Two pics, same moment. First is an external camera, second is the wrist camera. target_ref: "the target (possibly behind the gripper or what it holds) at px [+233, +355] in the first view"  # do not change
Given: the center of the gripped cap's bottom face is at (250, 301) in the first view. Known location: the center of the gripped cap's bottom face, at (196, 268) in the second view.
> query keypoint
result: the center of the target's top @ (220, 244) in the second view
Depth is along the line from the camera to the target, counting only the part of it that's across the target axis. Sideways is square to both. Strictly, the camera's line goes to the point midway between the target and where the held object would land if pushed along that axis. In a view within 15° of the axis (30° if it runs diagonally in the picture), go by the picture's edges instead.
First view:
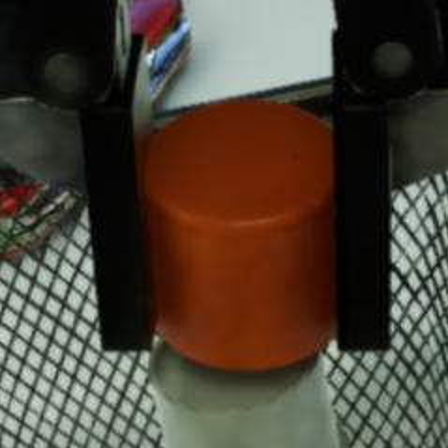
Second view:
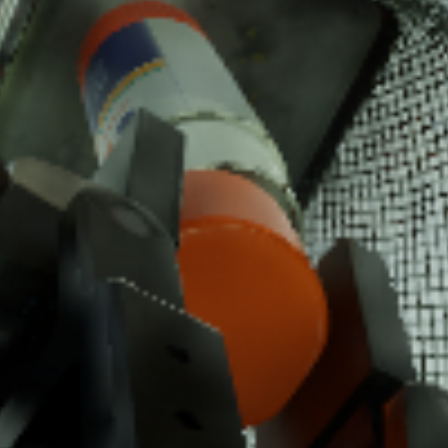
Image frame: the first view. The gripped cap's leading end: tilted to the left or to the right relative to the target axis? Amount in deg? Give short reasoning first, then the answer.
Leading end at (250, 301)
20 mm back along its center line: (243, 189)
If it were straight, that would be at (226, 185)
The difference has a component of 15.4 px to the right
At about 7.67 px/mm, that's 15.4 / 7.67 = 2.0 mm
Its rear end leans asin(2.0 / 20) = 6° that way, so its leading end points to the left
Answer: Left, 6 degrees
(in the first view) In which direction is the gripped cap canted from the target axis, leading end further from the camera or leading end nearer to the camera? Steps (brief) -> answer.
If it were straight, the gripped cap would be seen about 52° from end-on
It's seen about 48° from end-on
Its rear end leans 52 - 48 = 4° nearer to the camera, so its leading end points further from the camera
Answer: Further
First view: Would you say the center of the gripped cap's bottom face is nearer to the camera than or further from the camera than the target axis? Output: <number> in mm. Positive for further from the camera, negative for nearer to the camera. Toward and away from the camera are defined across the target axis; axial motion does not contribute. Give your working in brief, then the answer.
The first view: leading end at (250, 301), target at (233, 355)
The second view: leading end at (196, 268), target at (220, 244)
Let g be the gap along the axis, d the offset away from the first view's camera, and s the offset to the right in the first view
s ≈ 3.8 mm
In the first view it looks 6.7 mm out along the axis: 0.77 g + 0.64 d = 6.7
In the second view it looks -4.2 mm across the axis (right is positive): -0.71 d - 0.7 s = -4.2
Solving: g = 6.9 mm, d = 2.2 mm
Answer: +2.2
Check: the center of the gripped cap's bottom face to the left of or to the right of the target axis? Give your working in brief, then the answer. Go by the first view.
Leading end at (250, 301), target at (233, 355)
Gap along the axis ≈ 6.9 mm
Pushed straight on, it lands at (258, 340)
Its miss has a component of 27.6 px to the right
Scale that way ≈ 7.29 px/mm
Offset = 27.6 / 7.29 = 3.8 mm
Answer: Right
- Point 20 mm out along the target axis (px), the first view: (209, 242)
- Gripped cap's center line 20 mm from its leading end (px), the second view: (209, 316)
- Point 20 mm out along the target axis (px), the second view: (246, 303)
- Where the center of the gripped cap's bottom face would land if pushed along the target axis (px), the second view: (189, 249)
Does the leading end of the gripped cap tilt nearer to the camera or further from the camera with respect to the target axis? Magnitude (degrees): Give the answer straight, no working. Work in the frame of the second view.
Further, 7 degrees
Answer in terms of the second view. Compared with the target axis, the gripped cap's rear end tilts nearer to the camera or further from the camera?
Nearer
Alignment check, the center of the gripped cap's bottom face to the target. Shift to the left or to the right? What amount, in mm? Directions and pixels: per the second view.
Right, 4.2 mm
